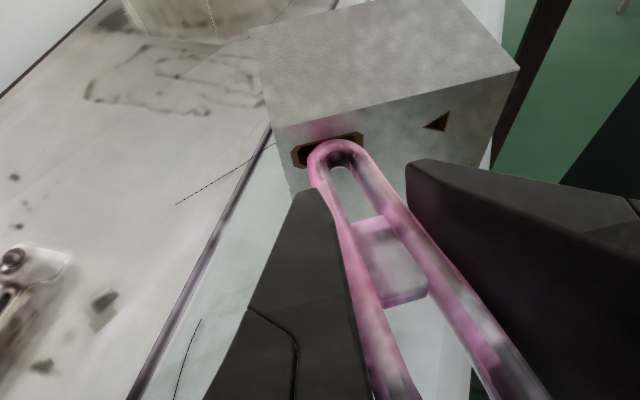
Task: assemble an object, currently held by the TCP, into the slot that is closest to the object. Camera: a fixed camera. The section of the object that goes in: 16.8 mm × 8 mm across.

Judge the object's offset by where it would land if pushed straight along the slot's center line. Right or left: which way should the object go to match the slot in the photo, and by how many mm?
Left, 0.6 mm

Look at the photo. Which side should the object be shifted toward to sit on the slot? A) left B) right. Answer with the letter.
A

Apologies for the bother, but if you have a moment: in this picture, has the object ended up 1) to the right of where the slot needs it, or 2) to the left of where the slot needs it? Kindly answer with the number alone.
1

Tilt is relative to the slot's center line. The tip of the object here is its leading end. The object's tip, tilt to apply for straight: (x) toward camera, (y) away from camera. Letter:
x

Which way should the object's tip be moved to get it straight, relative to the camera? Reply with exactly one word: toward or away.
toward

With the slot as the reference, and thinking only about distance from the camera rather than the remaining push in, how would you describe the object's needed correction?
Further from the camera
